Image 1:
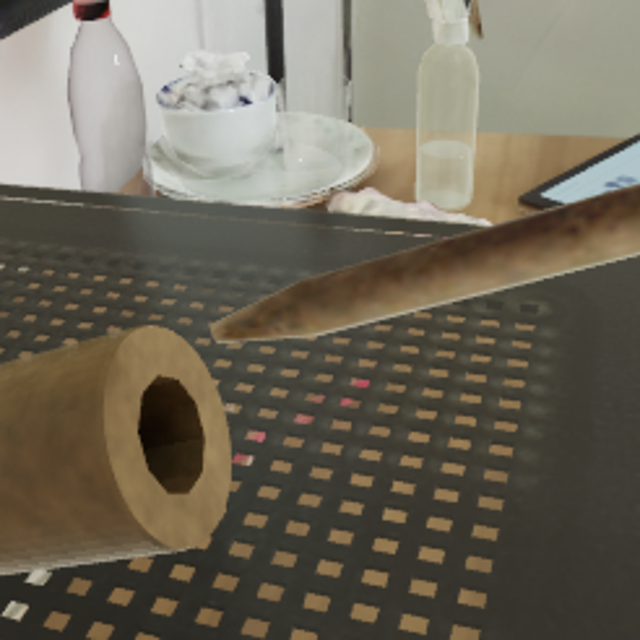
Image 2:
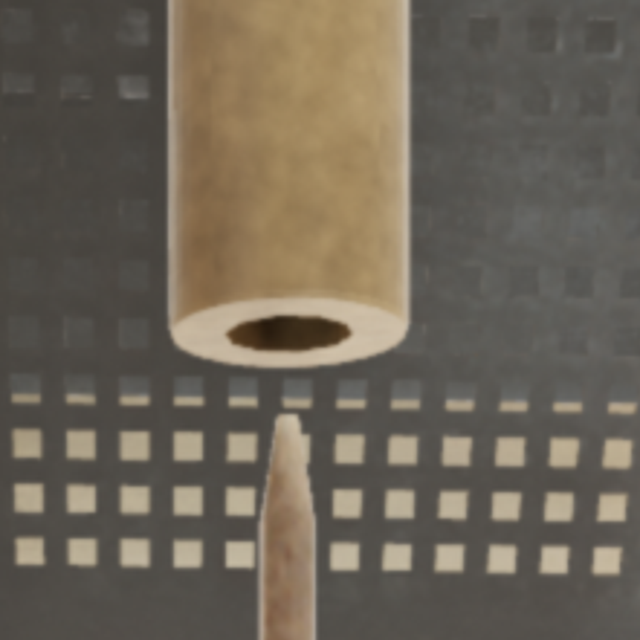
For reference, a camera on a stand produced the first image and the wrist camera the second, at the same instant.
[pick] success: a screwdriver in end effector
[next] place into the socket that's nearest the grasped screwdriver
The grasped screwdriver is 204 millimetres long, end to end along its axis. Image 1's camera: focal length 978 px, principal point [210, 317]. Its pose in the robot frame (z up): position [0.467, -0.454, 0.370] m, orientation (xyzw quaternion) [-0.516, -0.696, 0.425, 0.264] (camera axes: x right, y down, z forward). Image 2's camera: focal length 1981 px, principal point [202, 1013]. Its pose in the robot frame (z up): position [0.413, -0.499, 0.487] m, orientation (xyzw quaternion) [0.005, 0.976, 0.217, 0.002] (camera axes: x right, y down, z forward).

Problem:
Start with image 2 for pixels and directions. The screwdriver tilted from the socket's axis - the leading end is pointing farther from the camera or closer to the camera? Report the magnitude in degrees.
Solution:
0 deg
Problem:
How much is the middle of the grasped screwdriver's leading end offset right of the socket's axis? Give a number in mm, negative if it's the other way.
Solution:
-0.1
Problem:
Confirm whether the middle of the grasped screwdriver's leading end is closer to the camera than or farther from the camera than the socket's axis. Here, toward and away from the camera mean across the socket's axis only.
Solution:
Closer
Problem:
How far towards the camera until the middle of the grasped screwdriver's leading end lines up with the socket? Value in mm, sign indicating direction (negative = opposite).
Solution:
-8.2
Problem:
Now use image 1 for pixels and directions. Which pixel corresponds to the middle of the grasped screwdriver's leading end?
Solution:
[216, 332]
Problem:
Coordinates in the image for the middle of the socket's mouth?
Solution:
[173, 434]
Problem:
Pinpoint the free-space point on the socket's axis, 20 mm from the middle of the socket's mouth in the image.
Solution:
[396, 388]
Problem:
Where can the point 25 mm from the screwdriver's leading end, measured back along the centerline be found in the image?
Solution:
[546, 246]
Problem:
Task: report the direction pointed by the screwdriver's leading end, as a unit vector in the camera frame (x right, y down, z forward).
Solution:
[-0.84, 0.23, 0.50]
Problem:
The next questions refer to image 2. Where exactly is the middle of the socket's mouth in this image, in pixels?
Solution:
[288, 334]
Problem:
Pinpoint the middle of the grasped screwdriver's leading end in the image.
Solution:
[287, 416]
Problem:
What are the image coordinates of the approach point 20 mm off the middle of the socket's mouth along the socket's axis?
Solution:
[289, 587]
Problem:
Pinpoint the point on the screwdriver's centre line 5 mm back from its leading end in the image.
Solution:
[287, 483]
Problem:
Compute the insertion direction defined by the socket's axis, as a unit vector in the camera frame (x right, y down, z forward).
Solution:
[0.00, -1.00, -0.05]
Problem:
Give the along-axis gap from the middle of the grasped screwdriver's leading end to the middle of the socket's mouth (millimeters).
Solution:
8.5 mm
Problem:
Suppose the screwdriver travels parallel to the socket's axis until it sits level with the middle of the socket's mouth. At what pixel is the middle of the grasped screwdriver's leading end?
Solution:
[287, 302]
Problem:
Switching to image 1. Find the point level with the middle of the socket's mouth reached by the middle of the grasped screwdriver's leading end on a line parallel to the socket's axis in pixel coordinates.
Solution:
[126, 356]
